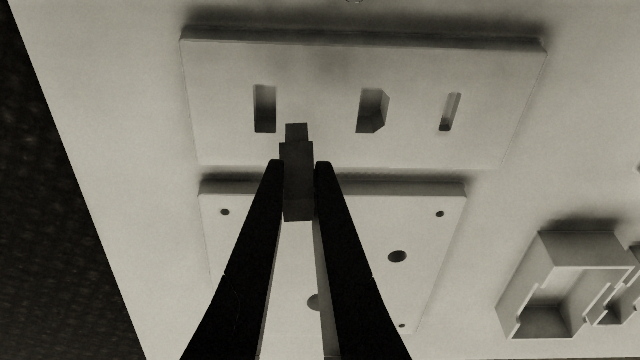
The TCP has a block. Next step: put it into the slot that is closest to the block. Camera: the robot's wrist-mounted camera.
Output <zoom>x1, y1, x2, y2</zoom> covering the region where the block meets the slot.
<zoom>180, 80, 400, 300</zoom>
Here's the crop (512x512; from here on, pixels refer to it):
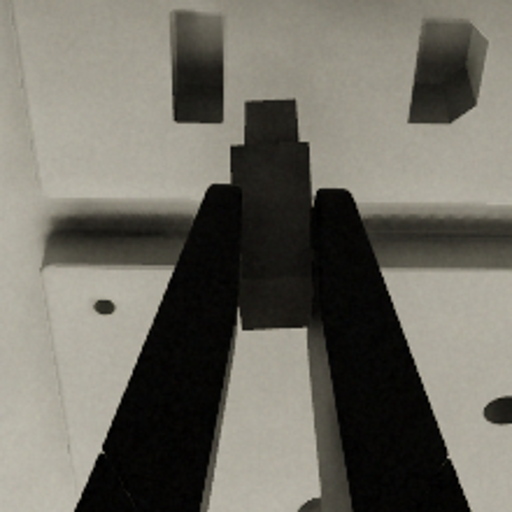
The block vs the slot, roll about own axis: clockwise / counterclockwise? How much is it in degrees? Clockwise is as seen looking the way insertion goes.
6° counterclockwise
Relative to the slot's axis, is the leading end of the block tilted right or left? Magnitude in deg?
0°
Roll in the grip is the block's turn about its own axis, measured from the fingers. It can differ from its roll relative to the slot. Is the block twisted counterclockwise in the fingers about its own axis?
yes
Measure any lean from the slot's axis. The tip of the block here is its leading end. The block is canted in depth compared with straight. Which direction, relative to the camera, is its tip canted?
Toward the camera
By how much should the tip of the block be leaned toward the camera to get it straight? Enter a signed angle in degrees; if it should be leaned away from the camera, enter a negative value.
-6°
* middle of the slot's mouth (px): (197, 69)
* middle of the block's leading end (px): (275, 152)
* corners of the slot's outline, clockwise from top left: (169, 10), (223, 11), (223, 123), (173, 122)
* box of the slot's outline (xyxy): [169, 10, 223, 123]
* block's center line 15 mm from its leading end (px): (275, 236)
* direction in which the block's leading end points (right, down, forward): [-0.03, -0.74, 0.67]
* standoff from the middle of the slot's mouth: 19.6 mm
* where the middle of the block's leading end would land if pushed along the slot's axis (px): (273, 69)
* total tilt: 6°
